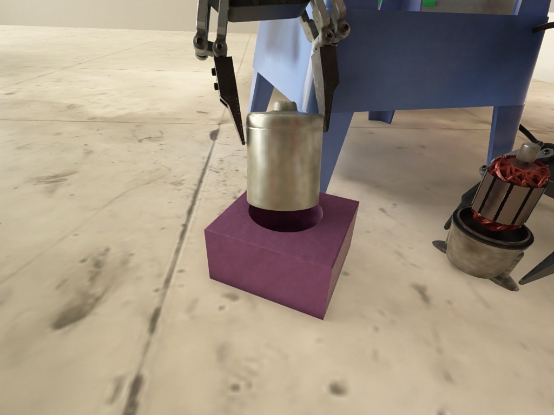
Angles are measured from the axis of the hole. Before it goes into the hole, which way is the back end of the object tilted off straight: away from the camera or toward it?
The back end is tilted 14.9° away from the camera.
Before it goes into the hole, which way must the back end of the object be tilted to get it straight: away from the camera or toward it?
The back end must be tilted 14.9° toward the camera.
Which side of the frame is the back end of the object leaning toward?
Left
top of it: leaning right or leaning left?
left
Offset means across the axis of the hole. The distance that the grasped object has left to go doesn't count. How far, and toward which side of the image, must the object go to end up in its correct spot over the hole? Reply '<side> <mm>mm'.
right 2.8mm
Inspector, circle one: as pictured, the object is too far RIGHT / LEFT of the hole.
Left
